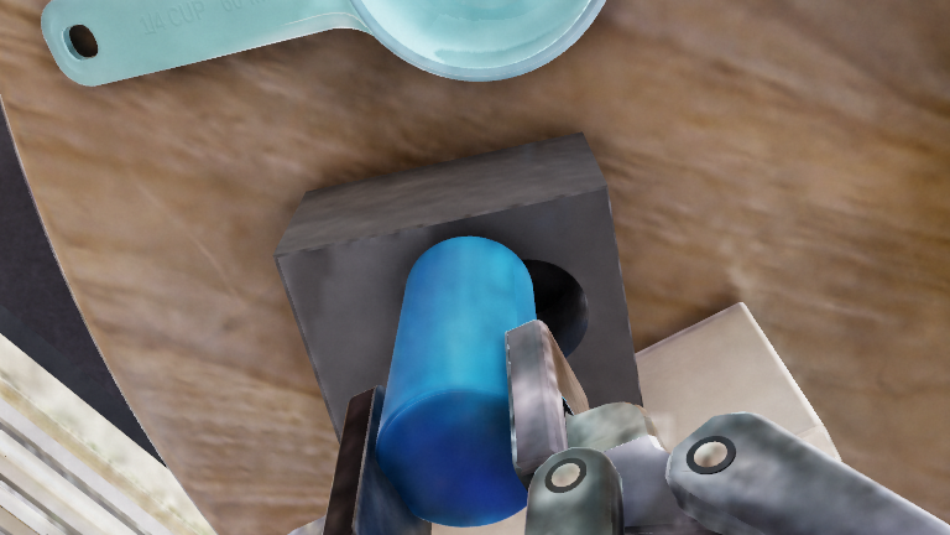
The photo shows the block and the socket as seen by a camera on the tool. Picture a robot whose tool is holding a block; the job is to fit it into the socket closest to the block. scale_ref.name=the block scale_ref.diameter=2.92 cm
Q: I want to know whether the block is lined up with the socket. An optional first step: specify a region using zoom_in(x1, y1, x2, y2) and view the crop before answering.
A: zoom_in(320, 100, 700, 480)
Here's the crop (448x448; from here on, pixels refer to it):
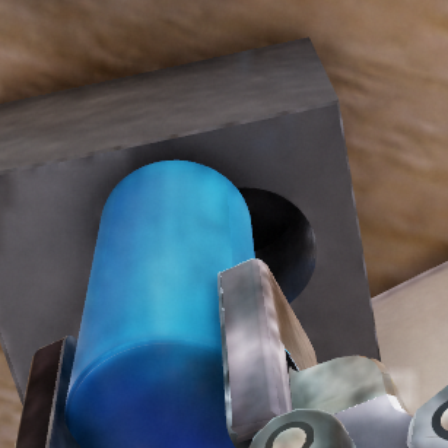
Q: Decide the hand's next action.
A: Shift the block 12.6 mm right and 8.4 mm farther from the camera. Then push it straight in.
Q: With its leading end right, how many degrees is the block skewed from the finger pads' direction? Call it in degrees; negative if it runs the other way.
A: -0.2
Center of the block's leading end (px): (175, 227)
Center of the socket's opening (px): (242, 255)
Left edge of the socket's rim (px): (167, 261)
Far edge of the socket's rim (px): (246, 319)
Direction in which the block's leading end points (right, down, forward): [0.01, -0.44, 0.90]
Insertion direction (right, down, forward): [-0.01, -0.42, 0.91]
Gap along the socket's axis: 2.1 mm
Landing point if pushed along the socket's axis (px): (175, 222)
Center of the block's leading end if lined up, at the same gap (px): (242, 260)
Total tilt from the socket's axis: 1.7°
